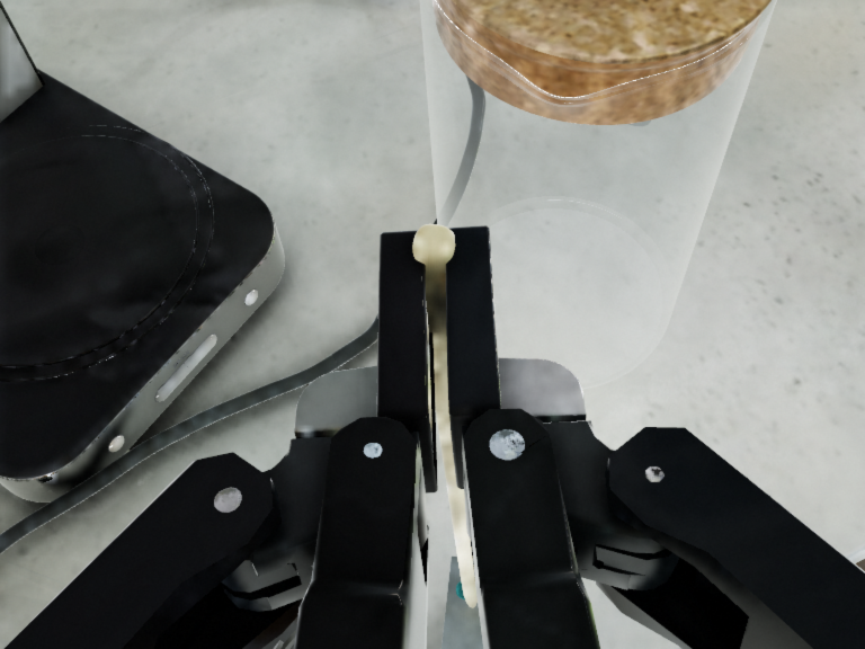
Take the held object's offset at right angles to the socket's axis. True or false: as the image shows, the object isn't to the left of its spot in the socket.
True
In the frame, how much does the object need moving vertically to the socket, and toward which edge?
6.1 mm, toward the top edge
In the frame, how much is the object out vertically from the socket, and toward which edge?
6.1 mm, toward the bottom edge
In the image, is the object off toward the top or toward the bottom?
Bottom
